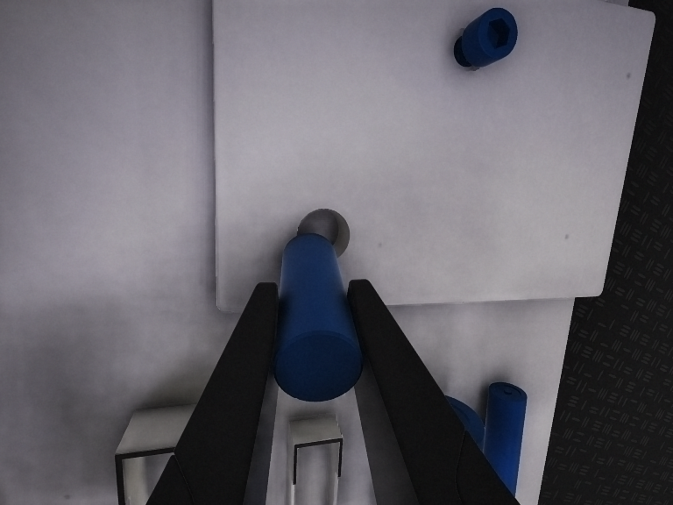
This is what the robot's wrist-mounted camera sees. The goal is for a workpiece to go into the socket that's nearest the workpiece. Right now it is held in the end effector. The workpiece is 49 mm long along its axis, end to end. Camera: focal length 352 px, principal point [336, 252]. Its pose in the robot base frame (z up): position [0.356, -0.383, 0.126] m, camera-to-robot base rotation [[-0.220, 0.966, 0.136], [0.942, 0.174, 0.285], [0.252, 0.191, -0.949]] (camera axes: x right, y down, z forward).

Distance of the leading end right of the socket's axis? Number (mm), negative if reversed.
-5.3
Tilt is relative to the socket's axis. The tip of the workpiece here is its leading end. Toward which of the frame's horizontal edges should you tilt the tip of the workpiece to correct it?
Toward the bottom edge
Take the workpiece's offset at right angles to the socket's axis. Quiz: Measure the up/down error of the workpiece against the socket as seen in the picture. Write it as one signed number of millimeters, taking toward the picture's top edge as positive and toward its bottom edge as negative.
-5.7 mm
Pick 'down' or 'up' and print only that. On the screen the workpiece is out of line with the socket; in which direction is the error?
down
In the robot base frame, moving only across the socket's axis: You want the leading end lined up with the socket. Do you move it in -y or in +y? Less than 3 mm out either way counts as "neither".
+y
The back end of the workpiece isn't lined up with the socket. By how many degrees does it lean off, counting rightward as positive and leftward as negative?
-8°
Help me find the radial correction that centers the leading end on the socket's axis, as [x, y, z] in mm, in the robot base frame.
[-6.8, 3.9, 0.0]
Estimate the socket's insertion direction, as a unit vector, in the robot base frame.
[0.00, 0.00, -1.00]
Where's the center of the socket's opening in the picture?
[323, 236]
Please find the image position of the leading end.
[309, 257]
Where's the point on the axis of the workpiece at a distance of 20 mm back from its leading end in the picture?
[312, 289]
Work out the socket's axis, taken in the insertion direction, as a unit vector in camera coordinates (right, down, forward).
[-0.25, -0.19, 0.95]
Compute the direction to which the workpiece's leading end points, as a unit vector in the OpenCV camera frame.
[-0.10, -0.39, 0.91]
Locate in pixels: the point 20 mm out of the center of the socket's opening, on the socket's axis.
[340, 247]
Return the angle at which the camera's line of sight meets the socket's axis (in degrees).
15
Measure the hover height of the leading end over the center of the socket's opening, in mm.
3.5
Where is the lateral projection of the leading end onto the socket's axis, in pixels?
[326, 237]
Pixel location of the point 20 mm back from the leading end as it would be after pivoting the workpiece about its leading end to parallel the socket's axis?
[323, 273]
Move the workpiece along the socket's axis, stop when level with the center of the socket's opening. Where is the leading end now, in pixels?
[307, 254]
